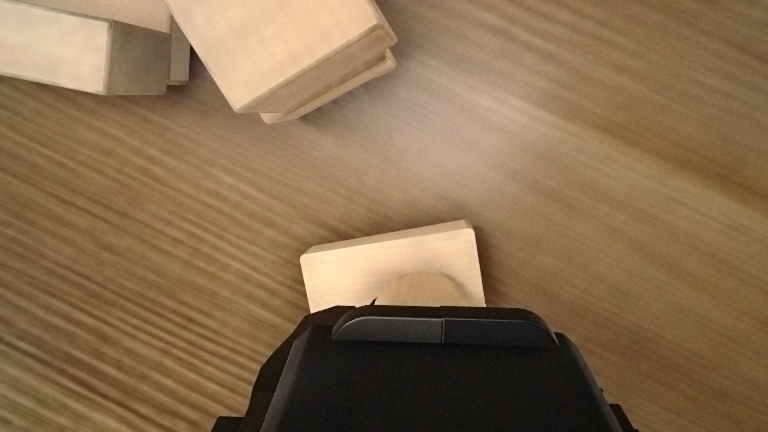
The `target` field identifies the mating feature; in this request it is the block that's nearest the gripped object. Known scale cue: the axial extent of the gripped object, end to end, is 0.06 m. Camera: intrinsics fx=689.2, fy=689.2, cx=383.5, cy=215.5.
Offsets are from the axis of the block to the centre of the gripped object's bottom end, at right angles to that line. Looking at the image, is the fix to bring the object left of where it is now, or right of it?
The fix is to bring it left.

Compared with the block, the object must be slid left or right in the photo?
Left

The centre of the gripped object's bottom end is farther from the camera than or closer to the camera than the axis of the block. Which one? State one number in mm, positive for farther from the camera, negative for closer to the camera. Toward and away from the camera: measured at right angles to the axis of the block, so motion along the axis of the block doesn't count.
-3.6

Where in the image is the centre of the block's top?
[399, 322]

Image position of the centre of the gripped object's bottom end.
[421, 318]

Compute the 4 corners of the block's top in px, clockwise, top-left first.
[298, 254], [473, 226], [500, 389], [330, 412]

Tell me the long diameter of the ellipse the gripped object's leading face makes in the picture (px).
98

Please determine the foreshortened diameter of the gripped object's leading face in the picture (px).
93

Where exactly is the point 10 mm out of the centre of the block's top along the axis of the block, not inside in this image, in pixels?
[397, 335]

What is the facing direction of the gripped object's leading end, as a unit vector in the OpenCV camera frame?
[0.04, -0.18, 0.98]

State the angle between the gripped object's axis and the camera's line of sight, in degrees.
19

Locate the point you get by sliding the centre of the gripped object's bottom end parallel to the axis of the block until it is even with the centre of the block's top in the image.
[421, 312]
